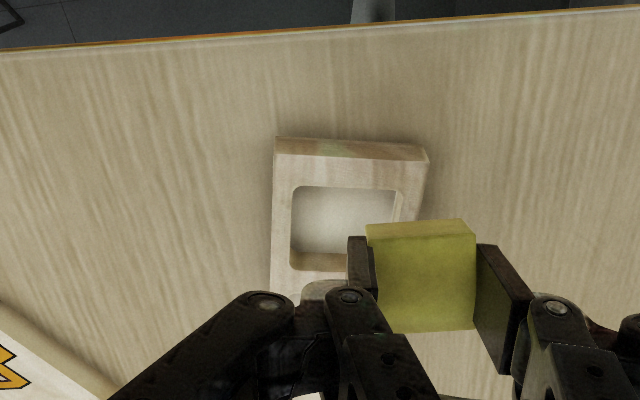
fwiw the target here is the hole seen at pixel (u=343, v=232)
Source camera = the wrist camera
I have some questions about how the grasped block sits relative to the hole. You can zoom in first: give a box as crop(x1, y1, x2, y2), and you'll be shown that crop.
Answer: crop(190, 0, 550, 360)
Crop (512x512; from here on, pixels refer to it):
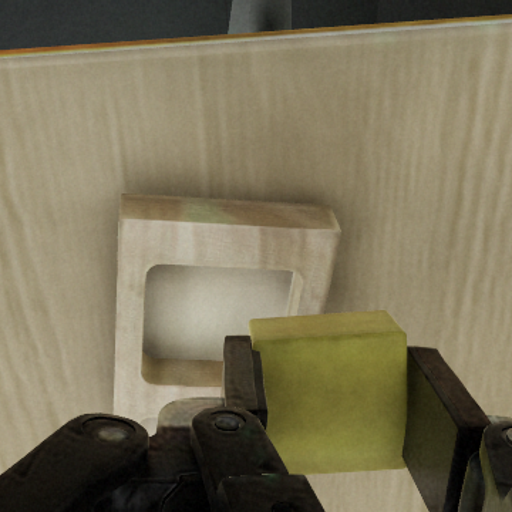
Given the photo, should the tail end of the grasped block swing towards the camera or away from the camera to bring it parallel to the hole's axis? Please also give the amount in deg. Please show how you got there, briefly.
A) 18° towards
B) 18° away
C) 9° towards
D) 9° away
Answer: If it were straight, the grasped block would be seen about 41° from end-on
It's seen about 23° from end-on
Its tail end leans 41 - 23 = 18° towards the camera, so its leading end points away from the camera
=> B
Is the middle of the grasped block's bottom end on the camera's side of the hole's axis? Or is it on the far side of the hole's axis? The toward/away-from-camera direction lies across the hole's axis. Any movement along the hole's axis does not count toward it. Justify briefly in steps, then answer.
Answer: Leading end at (319, 377), hole at (218, 330)
Gap along the axis ≈ 27.6 mm
Pushed straight in, it lands at (300, 308)
Its miss has a component of 5.5 px towards the camera
Scale that way ≈ 3.12 px/mm
Offset = 5.5 / 3.12 = 1.8 mm
=> Camera's side
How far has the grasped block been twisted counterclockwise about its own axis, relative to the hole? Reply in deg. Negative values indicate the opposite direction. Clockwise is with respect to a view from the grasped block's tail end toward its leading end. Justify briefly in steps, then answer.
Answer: Across its leading end, its midline runs from (251, 381) to (389, 372)
Matched to the hole, that would run from (251, 371) to (388, 383)
So it's rolled about 9° counterclockwise
=> 9
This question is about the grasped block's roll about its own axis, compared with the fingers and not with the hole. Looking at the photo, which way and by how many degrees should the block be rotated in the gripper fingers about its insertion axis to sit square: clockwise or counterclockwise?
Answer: clockwise, 7°
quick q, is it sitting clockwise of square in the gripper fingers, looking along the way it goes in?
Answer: no
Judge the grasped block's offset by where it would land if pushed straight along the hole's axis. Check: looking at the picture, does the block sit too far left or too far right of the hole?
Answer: Too far right
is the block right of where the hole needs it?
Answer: yes
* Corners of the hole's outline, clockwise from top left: (146, 263), (305, 271), (282, 390), (138, 384)
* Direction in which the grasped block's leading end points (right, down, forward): [0.02, -0.25, 0.97]
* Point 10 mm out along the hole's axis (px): (221, 354)
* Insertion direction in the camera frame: [-0.04, -0.54, 0.84]
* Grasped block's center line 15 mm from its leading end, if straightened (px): (332, 422)
